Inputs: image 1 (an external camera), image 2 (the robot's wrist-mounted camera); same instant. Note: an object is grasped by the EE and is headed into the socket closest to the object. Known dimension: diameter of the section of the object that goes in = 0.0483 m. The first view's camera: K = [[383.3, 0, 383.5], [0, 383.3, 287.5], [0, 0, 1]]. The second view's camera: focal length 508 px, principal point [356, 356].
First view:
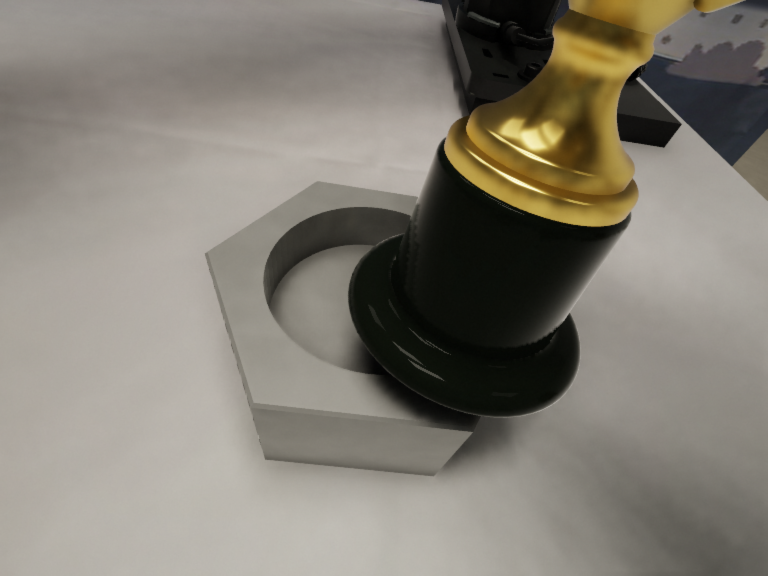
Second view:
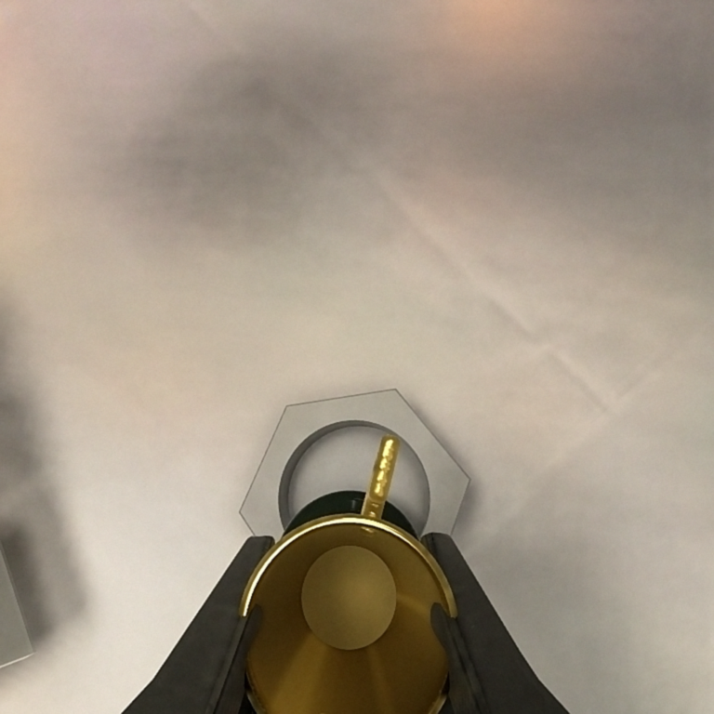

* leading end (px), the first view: [463, 309]
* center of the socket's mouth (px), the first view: [377, 275]
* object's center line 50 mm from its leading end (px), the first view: [607, 28]
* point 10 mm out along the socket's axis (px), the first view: [383, 246]
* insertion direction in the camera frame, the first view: [-0.15, 0.64, 0.75]
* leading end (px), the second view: [349, 568]
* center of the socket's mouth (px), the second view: [352, 496]
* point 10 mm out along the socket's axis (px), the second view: [349, 495]
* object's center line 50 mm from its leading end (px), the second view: [349, 589]
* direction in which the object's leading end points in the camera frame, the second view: [-0.01, 0.30, 0.95]
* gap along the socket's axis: 8.2 mm
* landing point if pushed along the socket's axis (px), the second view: [352, 565]
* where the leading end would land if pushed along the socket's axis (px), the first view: [452, 331]

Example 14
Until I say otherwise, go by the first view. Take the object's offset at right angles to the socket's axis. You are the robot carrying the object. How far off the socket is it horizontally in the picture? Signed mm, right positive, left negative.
+20.6 mm

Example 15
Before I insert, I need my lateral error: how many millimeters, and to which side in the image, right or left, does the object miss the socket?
20.6 mm, right

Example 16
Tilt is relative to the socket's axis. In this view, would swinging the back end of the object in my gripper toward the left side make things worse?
No

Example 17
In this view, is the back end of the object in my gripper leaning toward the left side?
No

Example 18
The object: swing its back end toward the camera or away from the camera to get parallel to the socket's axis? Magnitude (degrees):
toward, 7 degrees

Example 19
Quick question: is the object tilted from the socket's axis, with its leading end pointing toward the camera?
yes

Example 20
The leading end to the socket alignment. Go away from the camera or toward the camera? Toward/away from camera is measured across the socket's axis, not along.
away

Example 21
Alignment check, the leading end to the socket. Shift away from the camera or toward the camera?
away

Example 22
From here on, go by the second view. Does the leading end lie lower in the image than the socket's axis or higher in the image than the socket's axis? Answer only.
lower

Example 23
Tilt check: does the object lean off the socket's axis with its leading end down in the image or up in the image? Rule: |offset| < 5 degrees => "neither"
neither
